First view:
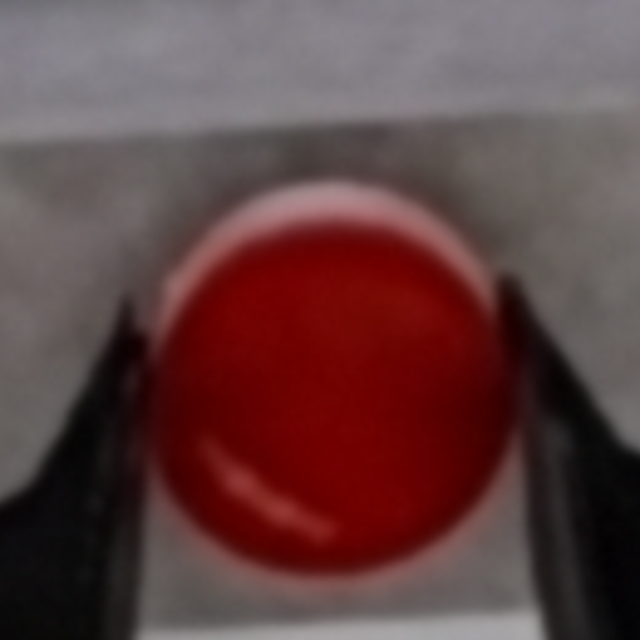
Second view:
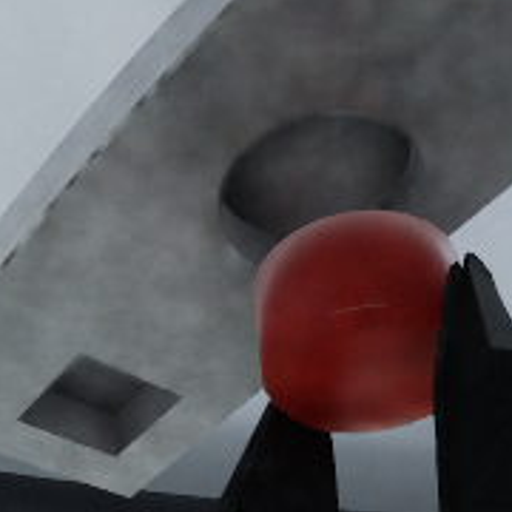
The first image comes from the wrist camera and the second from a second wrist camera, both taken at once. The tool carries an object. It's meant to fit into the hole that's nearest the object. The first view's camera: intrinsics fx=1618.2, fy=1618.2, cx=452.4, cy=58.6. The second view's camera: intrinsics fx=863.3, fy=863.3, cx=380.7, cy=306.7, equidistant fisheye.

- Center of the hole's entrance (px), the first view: (320, 340)
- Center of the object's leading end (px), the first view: (329, 340)
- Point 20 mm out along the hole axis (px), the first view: (303, 433)
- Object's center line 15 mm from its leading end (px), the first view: (333, 413)
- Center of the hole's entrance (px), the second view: (324, 199)
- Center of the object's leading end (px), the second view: (357, 284)
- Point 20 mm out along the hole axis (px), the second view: (350, 290)
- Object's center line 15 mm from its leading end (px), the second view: (373, 366)
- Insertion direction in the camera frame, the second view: [-0.23, -0.72, 0.66]
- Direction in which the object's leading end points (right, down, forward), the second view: [-0.16, -0.77, 0.62]
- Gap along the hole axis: 13 mm
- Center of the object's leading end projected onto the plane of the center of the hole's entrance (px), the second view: (340, 226)
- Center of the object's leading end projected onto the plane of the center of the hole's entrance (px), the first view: (339, 284)
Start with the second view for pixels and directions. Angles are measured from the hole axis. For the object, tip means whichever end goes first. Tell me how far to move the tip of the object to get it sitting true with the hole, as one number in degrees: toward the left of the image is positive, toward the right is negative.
5°
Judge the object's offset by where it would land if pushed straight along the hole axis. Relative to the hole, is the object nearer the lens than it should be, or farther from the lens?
Farther
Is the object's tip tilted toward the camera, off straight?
Yes.
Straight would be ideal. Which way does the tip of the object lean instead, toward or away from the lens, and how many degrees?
Toward the lens, 3°
